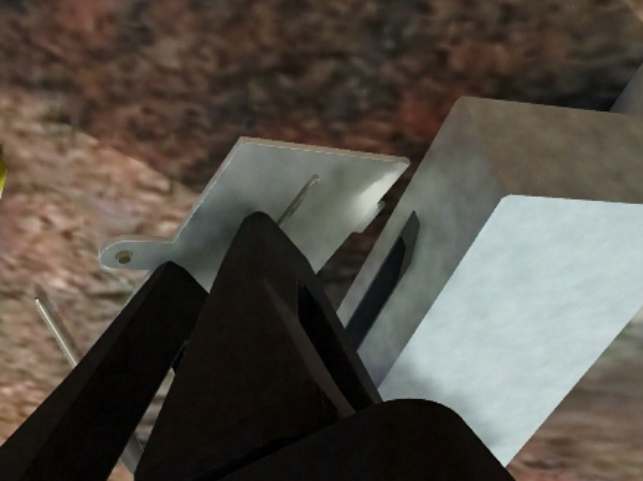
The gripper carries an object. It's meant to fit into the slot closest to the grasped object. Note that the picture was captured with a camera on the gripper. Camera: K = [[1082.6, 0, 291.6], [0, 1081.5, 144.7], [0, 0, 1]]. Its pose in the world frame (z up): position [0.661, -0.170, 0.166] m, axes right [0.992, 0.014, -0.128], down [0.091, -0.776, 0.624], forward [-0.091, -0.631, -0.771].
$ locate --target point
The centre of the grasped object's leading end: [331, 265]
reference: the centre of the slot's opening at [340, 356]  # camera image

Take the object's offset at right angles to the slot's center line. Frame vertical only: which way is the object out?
Toward the top
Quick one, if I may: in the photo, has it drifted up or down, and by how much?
Up, 15.9 mm
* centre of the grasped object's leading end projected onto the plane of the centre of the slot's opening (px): [348, 266]
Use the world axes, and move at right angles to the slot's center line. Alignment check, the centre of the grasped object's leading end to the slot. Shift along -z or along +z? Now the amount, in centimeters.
1.03 cm +z
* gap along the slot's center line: 0.33 cm
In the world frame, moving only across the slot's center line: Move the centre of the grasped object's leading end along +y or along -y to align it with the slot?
-y
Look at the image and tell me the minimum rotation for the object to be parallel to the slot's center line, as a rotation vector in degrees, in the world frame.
[1, -7, 8]
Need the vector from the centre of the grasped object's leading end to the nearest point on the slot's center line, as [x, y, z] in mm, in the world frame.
[0.2, -12.3, 10.3]
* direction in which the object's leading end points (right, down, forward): [0.84, 0.11, 0.54]
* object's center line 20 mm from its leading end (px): [233, 259]
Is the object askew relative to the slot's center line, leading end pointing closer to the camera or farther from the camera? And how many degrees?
10° farther
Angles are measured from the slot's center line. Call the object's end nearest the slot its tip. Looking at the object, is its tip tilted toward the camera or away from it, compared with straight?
away
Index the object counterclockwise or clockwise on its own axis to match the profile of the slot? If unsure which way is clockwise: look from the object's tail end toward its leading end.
counterclockwise
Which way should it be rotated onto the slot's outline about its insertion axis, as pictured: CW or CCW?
CCW
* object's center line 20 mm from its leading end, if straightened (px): [224, 260]
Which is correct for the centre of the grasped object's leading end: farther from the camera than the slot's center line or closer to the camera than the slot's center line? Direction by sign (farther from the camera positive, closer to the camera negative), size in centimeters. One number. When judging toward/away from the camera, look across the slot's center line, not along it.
-0.24
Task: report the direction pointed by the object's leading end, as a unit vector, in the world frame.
[0.79, -0.41, -0.45]
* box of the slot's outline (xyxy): [288, 237, 402, 446]
